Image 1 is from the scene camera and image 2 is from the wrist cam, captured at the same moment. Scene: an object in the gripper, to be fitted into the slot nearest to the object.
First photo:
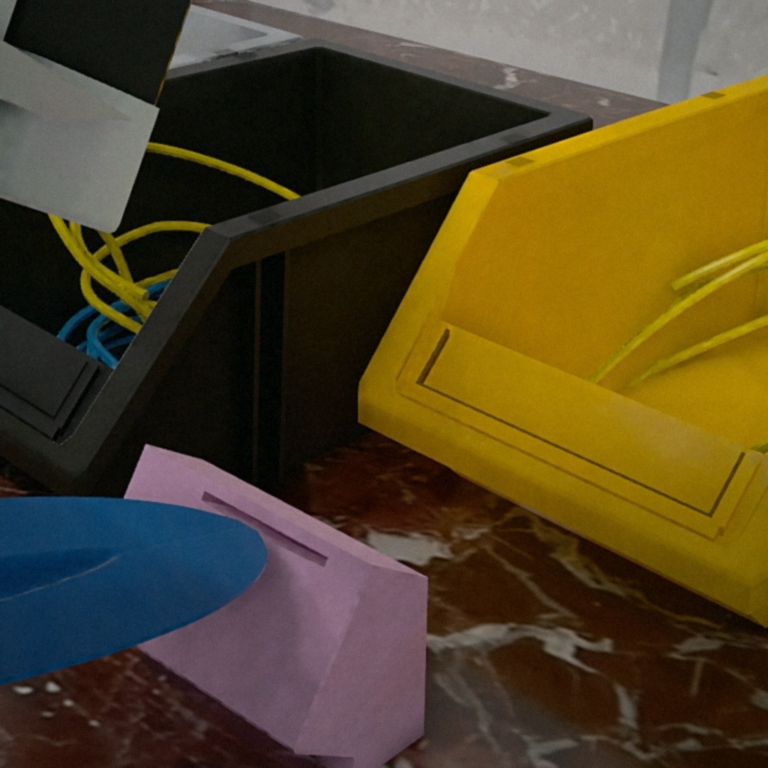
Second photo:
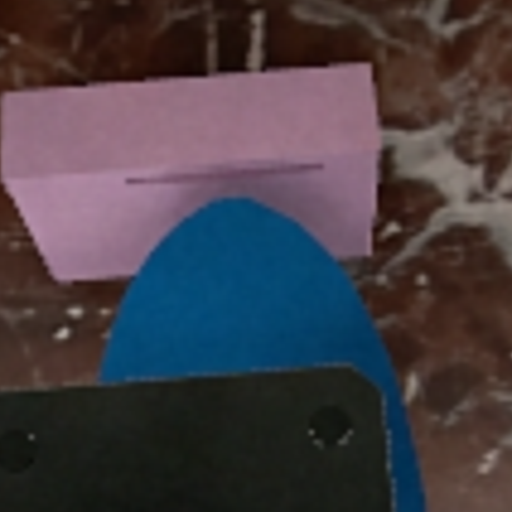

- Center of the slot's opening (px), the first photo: (261, 529)
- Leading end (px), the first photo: (247, 527)
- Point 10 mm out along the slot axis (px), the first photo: (227, 521)
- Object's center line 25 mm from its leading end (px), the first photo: (144, 548)
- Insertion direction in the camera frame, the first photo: [0.58, 0.23, 0.78]
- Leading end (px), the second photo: (230, 198)
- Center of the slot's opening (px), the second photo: (226, 175)
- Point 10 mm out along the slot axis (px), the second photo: (229, 223)
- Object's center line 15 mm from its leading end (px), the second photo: (237, 281)
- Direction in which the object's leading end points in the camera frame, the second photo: [-0.08, -1.00, -0.01]
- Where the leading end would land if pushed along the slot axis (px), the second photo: (229, 176)
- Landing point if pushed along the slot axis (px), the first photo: (262, 531)
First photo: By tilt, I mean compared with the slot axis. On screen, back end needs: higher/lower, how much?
Higher, 18°
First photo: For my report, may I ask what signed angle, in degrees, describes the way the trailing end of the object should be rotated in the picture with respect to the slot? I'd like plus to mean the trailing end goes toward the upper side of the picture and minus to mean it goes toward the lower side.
+18°
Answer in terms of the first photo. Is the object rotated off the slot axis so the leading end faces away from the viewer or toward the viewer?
Toward
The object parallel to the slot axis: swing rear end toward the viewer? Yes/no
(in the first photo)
Yes
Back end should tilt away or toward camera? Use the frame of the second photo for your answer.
toward
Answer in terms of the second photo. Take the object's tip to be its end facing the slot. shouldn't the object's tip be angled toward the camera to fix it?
no
